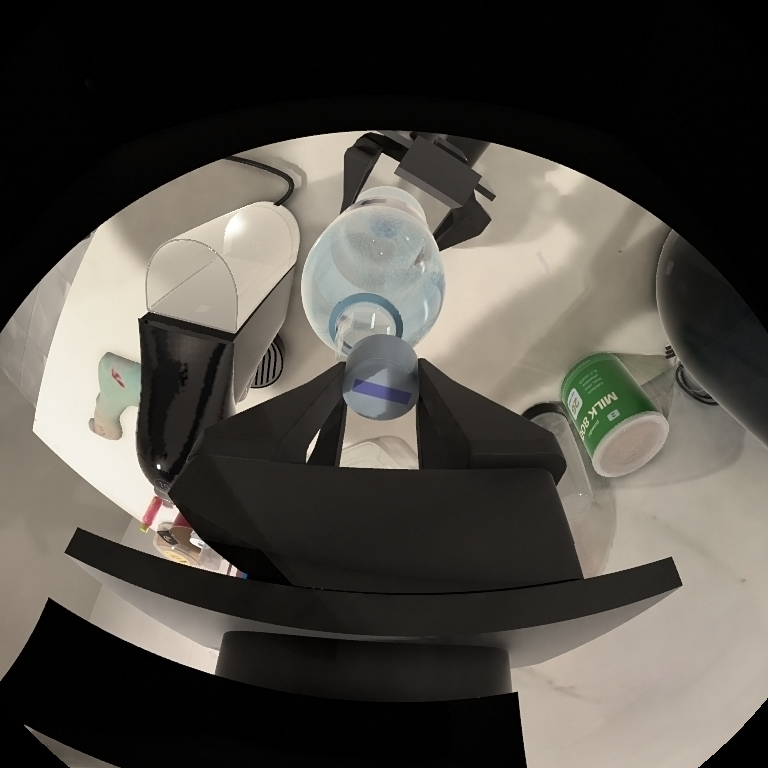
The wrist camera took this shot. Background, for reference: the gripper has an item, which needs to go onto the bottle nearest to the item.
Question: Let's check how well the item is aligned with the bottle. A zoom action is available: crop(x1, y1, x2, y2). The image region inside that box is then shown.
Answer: crop(330, 280, 480, 430)
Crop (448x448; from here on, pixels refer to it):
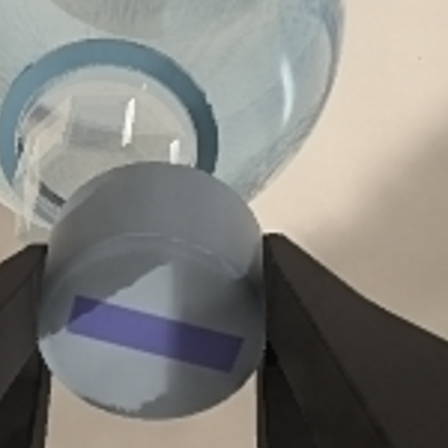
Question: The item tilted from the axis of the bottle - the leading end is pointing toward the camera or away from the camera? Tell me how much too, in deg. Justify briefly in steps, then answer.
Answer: Leading end at (156, 258)
10 mm back along its center line: (153, 302)
If it were straight, that would be at (153, 303)
The difference has a component of 1.7 px toward the camera
At about 6.51 px/mm, that's 1.7 / 6.51 = 0.3 mm
Its rear end leans asin(0.3 / 10) = 2° that way, so its leading end points away from the camera
Answer: 2 degrees away
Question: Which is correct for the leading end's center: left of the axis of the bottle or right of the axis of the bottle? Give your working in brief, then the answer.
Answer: Leading end at (156, 258), bottle at (94, 212)
Gap along the axis ≈ 2.9 mm
Pushed straight on, it lands at (157, 245)
Its miss has a component of 67.1 px right
Scale that way ≈ 7.56 px/mm
Offset = 67.1 / 7.56 = 8.9 mm
Answer: Right
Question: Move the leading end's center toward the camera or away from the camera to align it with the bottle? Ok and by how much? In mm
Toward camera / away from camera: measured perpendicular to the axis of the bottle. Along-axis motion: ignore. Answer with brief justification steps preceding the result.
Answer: Leading end at (156, 258), bottle at (94, 212)
Gap along the axis ≈ 2.9 mm
Pushed straight on, it lands at (157, 245)
Its miss has a component of 24.9 px away from the camera
Scale that way ≈ 6.35 px/mm
Offset = 24.9 / 6.35 = 3.9 mm
Answer: 3.9 mm toward
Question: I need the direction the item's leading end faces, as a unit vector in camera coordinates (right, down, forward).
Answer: [0.04, -0.58, 0.81]
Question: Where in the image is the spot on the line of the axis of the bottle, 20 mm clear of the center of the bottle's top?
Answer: (77, 304)
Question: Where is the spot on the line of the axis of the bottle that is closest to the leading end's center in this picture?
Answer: (91, 224)
